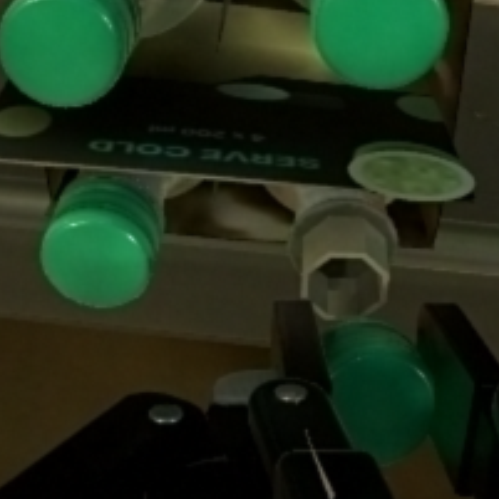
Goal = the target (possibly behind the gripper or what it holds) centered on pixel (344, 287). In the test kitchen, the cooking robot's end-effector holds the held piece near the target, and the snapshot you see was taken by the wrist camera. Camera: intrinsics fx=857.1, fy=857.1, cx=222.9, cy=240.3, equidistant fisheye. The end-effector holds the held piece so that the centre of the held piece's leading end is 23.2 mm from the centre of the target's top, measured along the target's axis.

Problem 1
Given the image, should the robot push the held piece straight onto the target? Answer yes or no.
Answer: No. Tilt the held piece's tail end 8° left and 21° to the far side, pivoting on its leading end. Move the held piece 2.2 mm left and 4.7 mm to the near side. Then push it straight on.
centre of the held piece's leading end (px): [358, 376]
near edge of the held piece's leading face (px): [352, 318]
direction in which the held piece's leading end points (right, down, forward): [-0.02, -0.24, 0.97]
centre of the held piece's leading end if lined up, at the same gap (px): [347, 360]
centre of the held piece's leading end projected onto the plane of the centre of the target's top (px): [355, 303]
